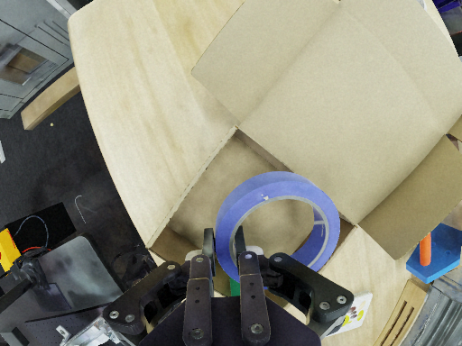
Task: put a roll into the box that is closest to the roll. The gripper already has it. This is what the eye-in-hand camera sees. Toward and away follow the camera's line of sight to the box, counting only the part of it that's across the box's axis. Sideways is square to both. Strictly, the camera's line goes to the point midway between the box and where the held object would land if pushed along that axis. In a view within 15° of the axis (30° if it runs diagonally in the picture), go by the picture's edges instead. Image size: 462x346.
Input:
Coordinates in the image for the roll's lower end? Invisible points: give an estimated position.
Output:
(274, 227)
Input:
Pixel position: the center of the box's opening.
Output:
(259, 241)
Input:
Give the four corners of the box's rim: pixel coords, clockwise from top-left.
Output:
(237, 127), (355, 225), (272, 318), (148, 248)
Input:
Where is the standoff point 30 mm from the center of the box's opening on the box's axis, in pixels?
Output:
(266, 255)
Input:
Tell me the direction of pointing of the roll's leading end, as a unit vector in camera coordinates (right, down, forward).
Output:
[-0.05, -0.27, 0.96]
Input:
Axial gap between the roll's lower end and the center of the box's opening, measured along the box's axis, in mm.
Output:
16.6 mm
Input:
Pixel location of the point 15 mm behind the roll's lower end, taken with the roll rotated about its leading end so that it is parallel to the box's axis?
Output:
(278, 234)
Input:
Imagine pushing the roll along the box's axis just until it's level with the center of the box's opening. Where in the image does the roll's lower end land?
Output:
(269, 221)
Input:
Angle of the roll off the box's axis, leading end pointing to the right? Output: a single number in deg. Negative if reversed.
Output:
5
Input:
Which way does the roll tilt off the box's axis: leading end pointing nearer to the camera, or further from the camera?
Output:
nearer
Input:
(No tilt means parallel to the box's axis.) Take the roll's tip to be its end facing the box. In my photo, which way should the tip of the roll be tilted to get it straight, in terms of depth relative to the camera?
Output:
Away from the camera
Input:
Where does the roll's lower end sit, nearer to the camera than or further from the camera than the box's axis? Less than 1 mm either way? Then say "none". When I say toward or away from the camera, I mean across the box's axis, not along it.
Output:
nearer
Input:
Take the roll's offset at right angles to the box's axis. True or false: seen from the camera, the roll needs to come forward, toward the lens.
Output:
False
